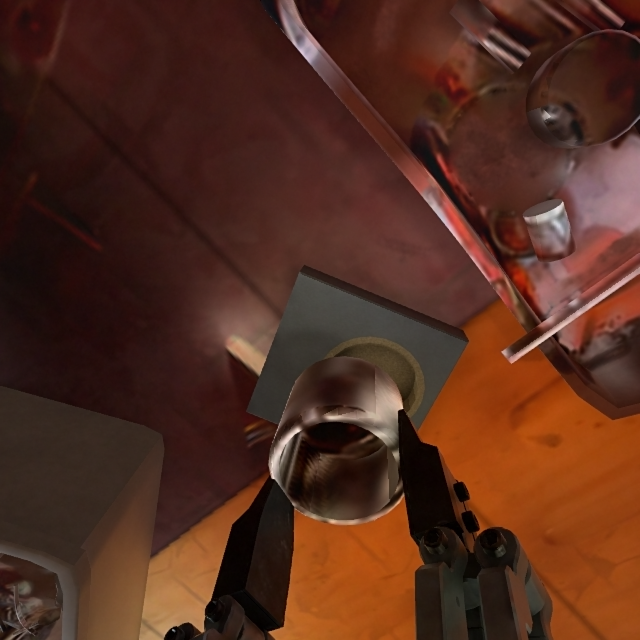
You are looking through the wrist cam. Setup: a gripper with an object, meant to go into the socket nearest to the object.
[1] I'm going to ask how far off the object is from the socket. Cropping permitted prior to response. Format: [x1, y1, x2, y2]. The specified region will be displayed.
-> [170, 180, 460, 470]
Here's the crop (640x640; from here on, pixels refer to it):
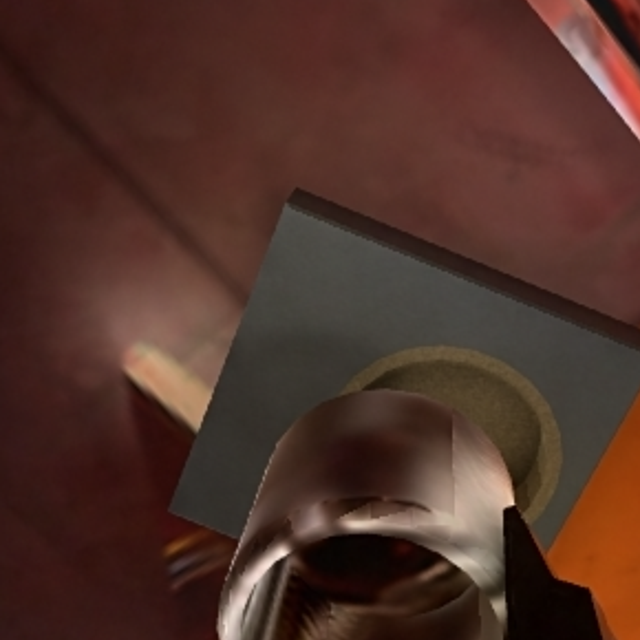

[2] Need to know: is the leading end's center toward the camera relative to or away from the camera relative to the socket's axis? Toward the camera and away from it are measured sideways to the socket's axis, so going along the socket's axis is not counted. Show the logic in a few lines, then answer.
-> Leading end at [387, 502], socket at [439, 456]
Gap along the axis ≈ 44.4 mm
Pushed straight in, it lands at [396, 412]
Its miss has a component of 41.4 px toward the camera
Scale that way ≈ 3.49 px/mm
Offset = 41.4 / 3.49 = 11.9 mm
Final answer: Toward

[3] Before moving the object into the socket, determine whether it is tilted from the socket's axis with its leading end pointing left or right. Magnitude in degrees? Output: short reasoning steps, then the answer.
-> Leading end at [387, 502]
30 mm back along its center line: [376, 589]
If it were straight, that would be at [378, 589]
The difference has a component of 2.1 px left
At about 5.5 px/mm, that's 2.1 / 5.5 = 0.4 mm
Its rear end leans asin(0.4 / 30) = 1° that way, so its leading end points right
Final answer: Right, 1°

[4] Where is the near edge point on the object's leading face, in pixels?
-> [391, 388]

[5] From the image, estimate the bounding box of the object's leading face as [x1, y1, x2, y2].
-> [263, 388, 514, 607]

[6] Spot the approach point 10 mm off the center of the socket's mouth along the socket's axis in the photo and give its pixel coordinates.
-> [439, 475]

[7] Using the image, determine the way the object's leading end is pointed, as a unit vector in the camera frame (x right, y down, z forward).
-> [0.12, -0.33, 0.93]

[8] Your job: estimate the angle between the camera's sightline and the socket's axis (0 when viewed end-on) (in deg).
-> 28°

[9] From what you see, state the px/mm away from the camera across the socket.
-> 3.4
